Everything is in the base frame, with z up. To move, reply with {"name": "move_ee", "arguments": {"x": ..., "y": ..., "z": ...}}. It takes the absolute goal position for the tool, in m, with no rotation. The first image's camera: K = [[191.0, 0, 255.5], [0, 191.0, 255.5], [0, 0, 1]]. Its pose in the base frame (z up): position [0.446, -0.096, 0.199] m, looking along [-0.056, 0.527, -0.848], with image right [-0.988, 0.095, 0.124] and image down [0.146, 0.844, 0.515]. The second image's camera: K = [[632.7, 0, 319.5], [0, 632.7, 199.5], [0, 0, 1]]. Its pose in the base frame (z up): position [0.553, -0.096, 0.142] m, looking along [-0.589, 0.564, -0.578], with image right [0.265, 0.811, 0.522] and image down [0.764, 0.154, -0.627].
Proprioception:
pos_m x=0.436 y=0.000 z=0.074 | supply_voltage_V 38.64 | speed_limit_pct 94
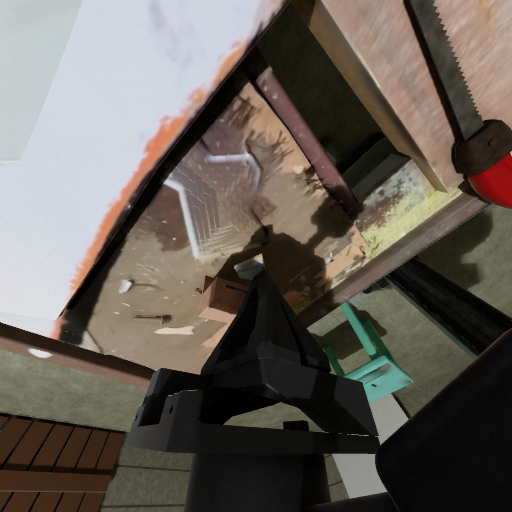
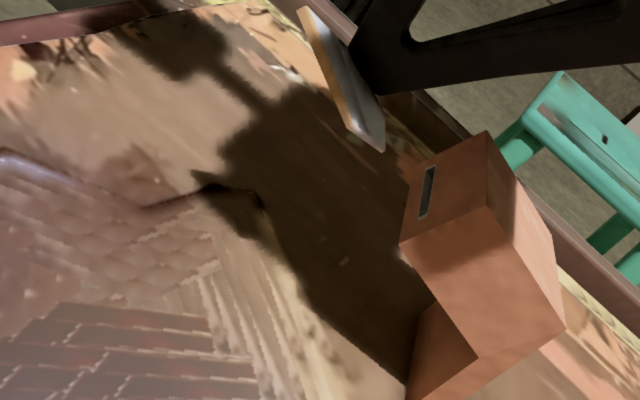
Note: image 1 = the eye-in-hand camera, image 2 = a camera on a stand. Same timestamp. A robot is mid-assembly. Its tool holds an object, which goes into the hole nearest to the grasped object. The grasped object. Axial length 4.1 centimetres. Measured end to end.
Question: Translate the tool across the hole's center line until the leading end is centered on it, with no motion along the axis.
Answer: {"name": "move_ee", "arguments": {"x": 0.433, "y": 0.003, "z": 0.075}}
